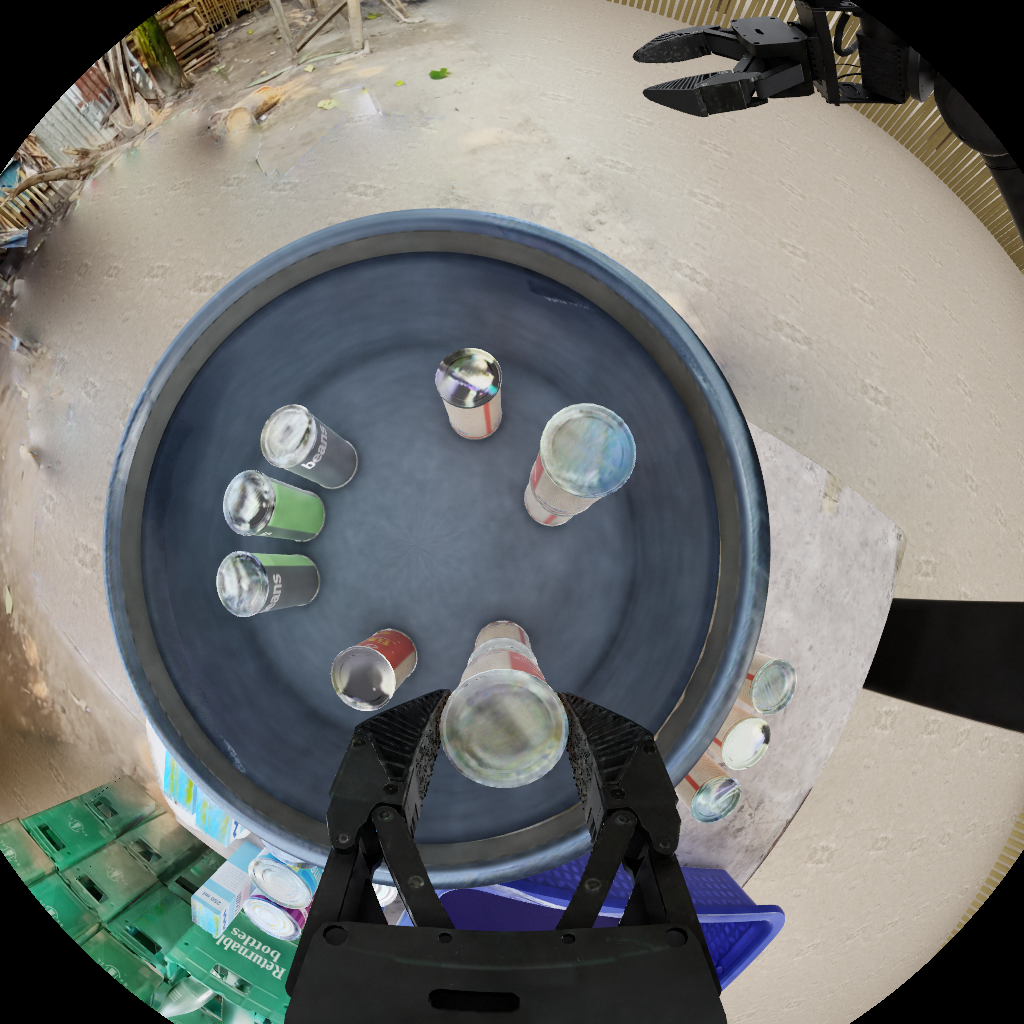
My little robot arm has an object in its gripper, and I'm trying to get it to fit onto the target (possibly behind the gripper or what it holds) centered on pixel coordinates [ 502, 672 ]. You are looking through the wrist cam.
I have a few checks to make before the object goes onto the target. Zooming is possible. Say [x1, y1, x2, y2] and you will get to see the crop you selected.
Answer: [380, 640, 630, 890]
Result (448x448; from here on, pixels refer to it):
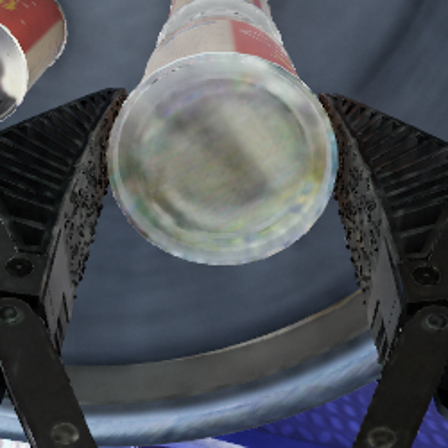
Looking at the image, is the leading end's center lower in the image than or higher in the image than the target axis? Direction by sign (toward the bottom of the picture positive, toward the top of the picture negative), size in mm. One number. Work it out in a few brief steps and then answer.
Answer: Leading end at (220, 88), target at (219, 57)
Gap along the axis ≈ 49.7 mm
Pushed straight on, it lands at (220, 51)
Its miss has a component of 5.8 px toward the top of the picture
Scale that way ≈ 2.39 px/mm
Offset = 5.8 / 2.39 = 2.4 mm
So: -2.4
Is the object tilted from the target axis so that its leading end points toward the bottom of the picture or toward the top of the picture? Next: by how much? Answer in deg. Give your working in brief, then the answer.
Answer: Leading end at (220, 88)
50 mm back along its center line: (221, 123)
If it were straight, that would be at (219, 142)
The difference has a component of 18.5 px toward the top of the picture
At about 3.36 px/mm, that's 18.5 / 3.36 = 5.5 mm
Its back end leans asin(5.5 / 50) = 6° that way, so its leading end points toward the bottom of the picture
So: down, 6°
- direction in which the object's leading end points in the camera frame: [-0.03, 0.22, 0.97]
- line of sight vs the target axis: 15°
